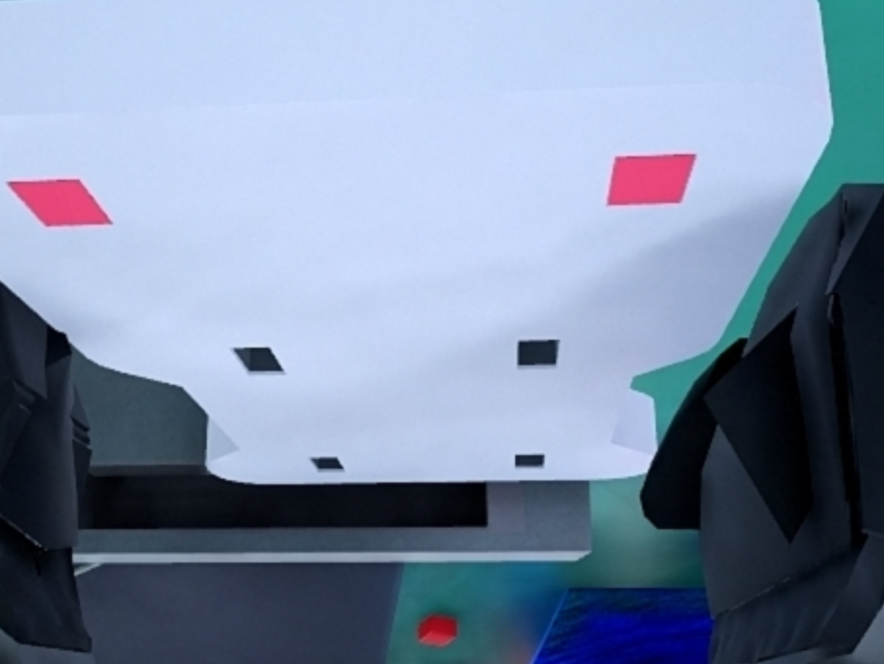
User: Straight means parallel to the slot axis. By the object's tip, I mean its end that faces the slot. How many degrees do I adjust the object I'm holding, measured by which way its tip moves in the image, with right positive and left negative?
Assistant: -2°
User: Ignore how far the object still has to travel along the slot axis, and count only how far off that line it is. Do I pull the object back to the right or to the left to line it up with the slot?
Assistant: left
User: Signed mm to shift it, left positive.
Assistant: 28 mm
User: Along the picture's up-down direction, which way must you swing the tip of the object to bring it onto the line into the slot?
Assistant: Upward
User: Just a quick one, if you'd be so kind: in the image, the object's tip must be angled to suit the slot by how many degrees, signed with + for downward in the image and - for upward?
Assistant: -6°
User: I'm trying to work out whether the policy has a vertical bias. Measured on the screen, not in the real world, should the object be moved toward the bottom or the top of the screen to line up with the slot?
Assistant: Bottom
